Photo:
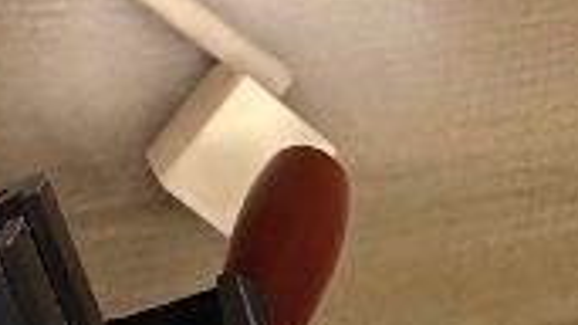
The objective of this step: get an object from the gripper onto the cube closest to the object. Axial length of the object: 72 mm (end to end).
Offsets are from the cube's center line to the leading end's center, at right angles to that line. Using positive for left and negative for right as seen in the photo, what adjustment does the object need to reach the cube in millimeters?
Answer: +5.4 mm

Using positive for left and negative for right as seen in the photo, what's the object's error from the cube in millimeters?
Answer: -5.4 mm

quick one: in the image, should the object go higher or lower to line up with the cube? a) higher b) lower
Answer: b

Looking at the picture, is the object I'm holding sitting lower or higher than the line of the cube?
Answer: higher

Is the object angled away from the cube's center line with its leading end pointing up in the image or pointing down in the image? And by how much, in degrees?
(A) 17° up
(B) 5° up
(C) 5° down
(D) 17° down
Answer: A

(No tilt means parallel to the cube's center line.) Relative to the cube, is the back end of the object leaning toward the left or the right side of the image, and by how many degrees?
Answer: Toward the left side, 30 degrees
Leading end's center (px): [306, 182]
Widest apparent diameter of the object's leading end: 91 px
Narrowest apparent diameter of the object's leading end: 75 px
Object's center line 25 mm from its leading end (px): [277, 265]
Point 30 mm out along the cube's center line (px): [298, 207]
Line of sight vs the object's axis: 34°
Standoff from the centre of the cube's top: 19.4 mm
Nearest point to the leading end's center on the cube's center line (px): [280, 191]
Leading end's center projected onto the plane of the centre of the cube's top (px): [276, 159]
